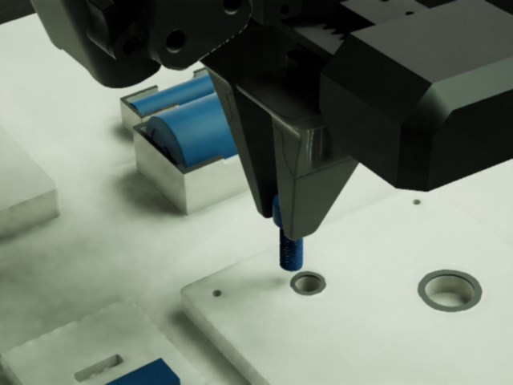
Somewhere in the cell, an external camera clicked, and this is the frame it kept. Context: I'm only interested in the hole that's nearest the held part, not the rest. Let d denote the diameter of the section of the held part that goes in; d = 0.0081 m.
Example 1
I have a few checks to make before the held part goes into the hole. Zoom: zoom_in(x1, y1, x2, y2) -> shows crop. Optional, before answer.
zoom_in(230, 230, 340, 340)
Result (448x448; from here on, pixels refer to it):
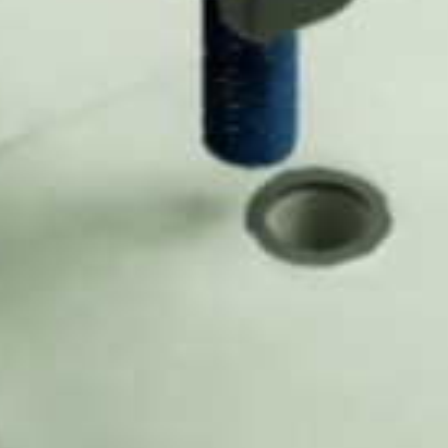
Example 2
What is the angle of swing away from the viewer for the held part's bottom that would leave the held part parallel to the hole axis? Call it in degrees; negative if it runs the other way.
1
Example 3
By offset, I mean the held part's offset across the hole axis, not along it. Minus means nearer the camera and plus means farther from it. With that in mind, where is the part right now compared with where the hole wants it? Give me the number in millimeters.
+2.3 mm
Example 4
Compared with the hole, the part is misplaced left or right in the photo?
Left
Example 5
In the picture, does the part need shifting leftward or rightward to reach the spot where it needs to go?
It needs shifting rightward.
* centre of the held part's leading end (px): (250, 141)
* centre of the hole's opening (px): (318, 216)
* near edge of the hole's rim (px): (319, 251)
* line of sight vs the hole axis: 49 degrees
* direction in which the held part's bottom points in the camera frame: [0.01, 0.80, 0.59]
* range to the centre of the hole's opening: 46.1 cm
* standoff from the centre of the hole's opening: 6.5 mm
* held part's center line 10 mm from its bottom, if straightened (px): (249, 51)
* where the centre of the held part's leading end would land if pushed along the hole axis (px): (250, 199)
